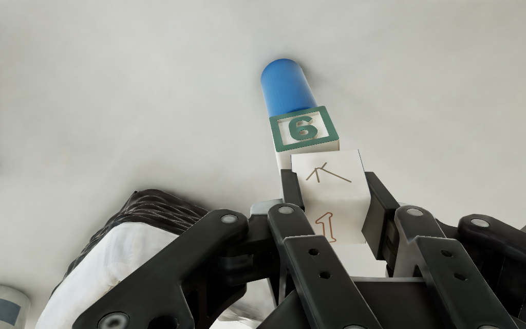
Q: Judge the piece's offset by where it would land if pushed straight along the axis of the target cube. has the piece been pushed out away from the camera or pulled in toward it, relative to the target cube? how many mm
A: pushed out away from the camera, 2.4 mm
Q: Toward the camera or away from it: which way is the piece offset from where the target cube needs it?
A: Away
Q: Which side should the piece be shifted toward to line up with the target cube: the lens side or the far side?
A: the lens side
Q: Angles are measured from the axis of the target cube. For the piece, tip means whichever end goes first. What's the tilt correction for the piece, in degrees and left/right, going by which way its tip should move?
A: 6° left
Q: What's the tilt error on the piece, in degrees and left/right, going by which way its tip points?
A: 6° right
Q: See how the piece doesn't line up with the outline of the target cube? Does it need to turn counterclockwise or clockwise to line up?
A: counterclockwise
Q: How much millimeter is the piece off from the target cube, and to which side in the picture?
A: 5.0 mm to the right
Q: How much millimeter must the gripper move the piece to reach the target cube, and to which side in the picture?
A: 5.0 mm to the left
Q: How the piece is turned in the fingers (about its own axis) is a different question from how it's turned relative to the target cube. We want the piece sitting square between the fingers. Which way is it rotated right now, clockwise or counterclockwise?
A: Right now it's rotated counterclockwise, by 7°.
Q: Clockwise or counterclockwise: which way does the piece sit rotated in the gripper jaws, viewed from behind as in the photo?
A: Counterclockwise
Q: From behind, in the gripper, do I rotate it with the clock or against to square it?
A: with
